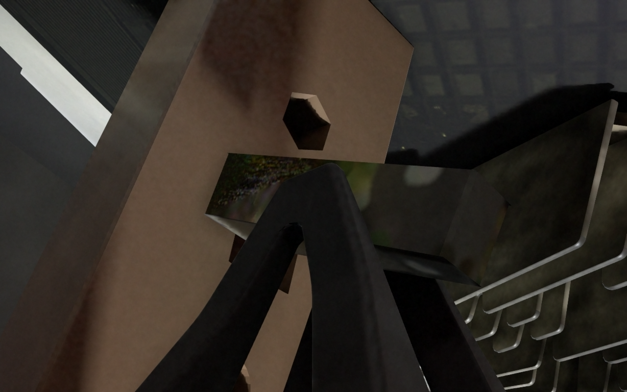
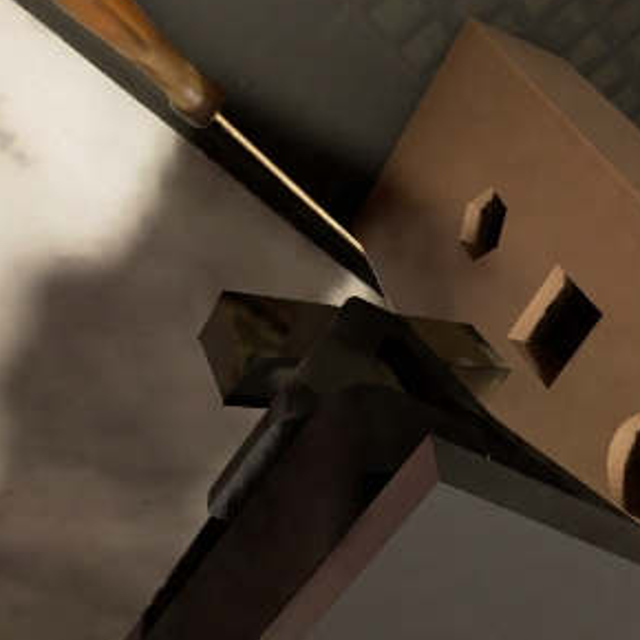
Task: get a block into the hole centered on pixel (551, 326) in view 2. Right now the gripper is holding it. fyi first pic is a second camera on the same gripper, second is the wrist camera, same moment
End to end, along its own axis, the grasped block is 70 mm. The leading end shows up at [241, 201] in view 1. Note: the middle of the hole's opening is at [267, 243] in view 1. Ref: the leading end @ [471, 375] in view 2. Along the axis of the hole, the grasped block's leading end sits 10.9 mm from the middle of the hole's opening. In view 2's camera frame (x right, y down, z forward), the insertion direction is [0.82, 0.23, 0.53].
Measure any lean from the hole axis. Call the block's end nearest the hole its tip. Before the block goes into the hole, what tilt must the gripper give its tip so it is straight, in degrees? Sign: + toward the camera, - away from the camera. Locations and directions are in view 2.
+11°

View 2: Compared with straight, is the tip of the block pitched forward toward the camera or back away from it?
The tip is pitched back away from the camera.

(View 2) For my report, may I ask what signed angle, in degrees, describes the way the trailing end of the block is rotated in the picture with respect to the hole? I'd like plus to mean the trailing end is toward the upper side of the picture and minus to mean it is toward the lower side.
-2°

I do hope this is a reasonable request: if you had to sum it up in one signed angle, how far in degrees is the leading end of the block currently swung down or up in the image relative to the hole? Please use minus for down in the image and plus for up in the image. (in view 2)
+2°

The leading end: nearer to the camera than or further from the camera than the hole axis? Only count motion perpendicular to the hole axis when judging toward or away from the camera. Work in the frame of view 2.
Further
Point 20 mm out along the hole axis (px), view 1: [315, 236]
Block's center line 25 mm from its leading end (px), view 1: [306, 208]
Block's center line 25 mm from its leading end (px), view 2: [395, 367]
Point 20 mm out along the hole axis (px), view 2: [485, 311]
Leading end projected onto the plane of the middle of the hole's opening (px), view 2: [506, 381]
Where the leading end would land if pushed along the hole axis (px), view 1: [217, 206]
